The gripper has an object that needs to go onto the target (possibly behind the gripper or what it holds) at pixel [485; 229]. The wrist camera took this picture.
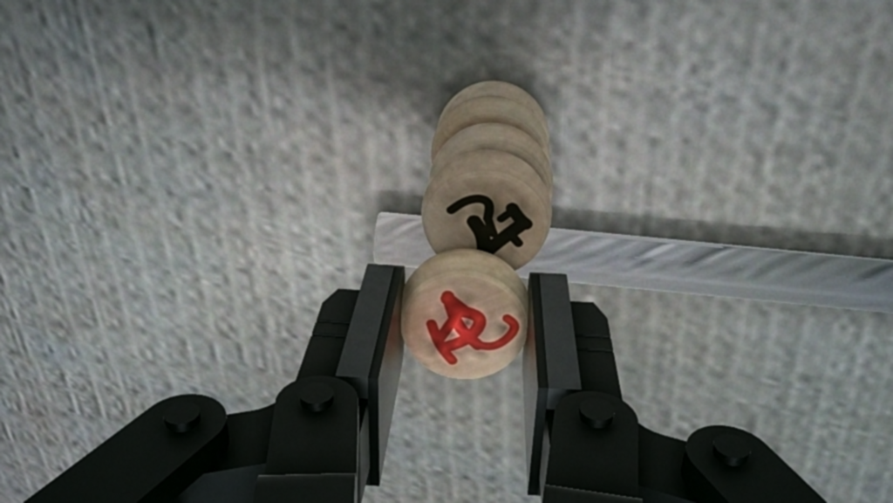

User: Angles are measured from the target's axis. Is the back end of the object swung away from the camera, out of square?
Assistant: No
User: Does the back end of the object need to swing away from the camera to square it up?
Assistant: Yes
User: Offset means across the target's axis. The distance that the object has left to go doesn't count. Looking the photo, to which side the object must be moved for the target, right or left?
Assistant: Right
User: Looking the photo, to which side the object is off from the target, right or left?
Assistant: Left
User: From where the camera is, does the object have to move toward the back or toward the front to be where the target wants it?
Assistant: front
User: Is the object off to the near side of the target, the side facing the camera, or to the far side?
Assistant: far
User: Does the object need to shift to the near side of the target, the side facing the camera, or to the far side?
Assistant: near
